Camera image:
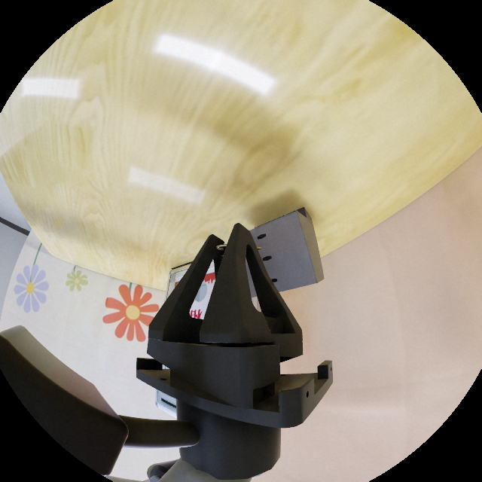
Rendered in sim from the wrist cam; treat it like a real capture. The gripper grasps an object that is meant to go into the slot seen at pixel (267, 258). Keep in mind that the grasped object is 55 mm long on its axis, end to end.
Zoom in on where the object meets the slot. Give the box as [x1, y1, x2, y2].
[220, 200, 320, 300]
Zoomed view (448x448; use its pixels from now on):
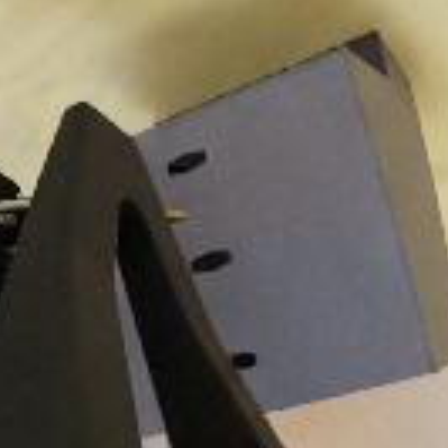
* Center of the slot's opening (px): (210,261)
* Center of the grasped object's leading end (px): (181,217)
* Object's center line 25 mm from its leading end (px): (109,218)
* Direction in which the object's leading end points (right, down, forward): [0.57, 0.03, 0.82]
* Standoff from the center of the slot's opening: 19.7 mm
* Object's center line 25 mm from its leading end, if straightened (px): (108,210)
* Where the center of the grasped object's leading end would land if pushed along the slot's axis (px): (226,221)
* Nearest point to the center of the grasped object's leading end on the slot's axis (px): (164,261)
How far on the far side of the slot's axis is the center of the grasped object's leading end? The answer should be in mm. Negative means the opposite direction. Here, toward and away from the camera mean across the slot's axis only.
-3.3
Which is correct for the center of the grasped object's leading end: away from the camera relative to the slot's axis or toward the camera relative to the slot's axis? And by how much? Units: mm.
Toward, 3.3 mm
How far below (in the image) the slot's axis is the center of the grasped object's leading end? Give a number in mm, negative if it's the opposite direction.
-8.6
